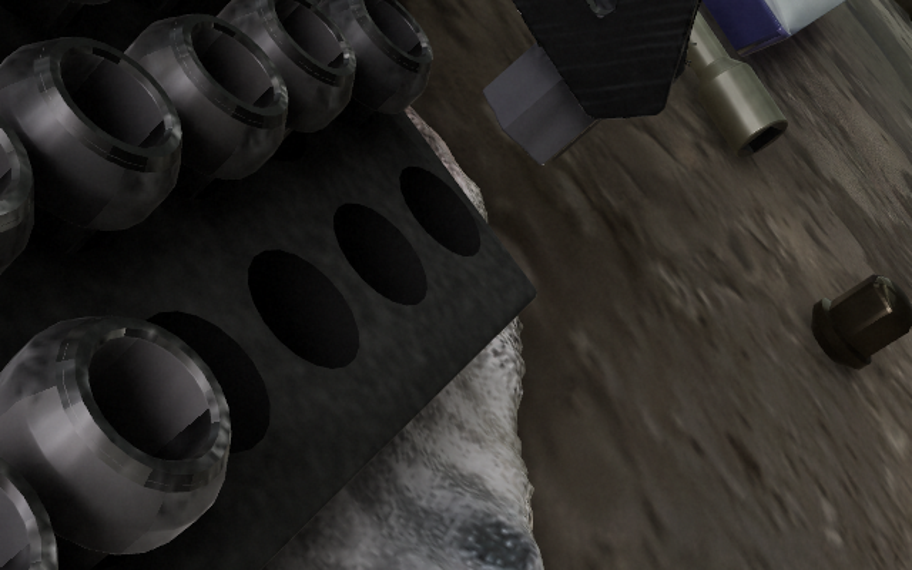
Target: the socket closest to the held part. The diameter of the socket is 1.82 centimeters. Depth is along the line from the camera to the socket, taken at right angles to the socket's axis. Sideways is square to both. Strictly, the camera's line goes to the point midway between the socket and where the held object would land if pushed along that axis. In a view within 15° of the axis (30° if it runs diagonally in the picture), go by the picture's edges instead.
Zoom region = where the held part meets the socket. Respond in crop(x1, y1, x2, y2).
crop(320, 80, 570, 330)
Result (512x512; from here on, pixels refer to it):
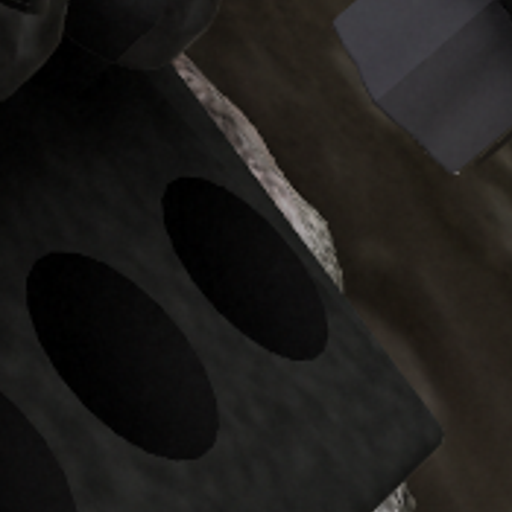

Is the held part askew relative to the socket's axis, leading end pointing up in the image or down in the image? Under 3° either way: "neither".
neither

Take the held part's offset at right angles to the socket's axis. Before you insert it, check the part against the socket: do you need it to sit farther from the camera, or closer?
Closer

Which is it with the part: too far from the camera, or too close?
Too far from the camera, 3.1 mm.

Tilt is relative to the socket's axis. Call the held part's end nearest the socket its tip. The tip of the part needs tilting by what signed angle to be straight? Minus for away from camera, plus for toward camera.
-5°

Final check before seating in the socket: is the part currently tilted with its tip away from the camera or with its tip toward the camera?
It is tilted with its tip 5° toward the camera.
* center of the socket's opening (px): (246, 268)
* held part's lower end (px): (406, 96)
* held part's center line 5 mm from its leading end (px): (453, 55)
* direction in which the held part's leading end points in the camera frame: [-0.71, 0.58, 0.39]
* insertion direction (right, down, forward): [-0.69, 0.55, 0.46]
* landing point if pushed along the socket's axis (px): (240, 236)
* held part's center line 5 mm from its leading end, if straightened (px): (452, 57)
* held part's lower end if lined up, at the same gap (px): (414, 127)
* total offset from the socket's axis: 3.8 mm
